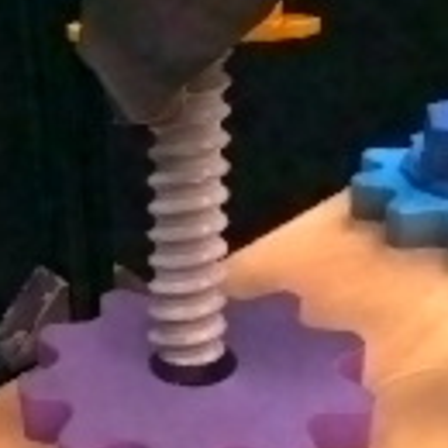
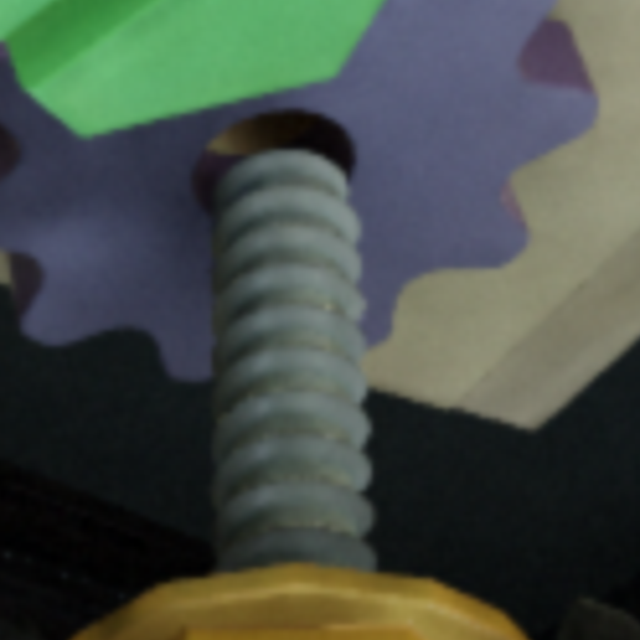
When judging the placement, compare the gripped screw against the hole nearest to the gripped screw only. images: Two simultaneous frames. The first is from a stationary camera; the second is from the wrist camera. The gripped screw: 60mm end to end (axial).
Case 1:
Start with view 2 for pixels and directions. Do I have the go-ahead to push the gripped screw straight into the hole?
No. Tilt the gripped screw's rear end 10° right and 3° away from the camera, pivoting on its leading end. Then slide it straight in.
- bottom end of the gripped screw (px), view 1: (189,352)
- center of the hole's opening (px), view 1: (192,361)
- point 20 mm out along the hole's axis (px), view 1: (189,244)
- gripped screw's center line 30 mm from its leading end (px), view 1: (191,157)
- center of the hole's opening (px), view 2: (274,172)
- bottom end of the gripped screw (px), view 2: (280,191)
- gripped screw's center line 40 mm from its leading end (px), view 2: (289,610)
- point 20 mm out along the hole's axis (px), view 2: (327,363)
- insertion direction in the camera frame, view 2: [-0.18, -0.83, 0.53]
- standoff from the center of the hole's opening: 2 mm
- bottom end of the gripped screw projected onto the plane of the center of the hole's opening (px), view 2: (276,175)
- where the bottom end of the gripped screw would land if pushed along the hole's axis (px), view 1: (189,362)
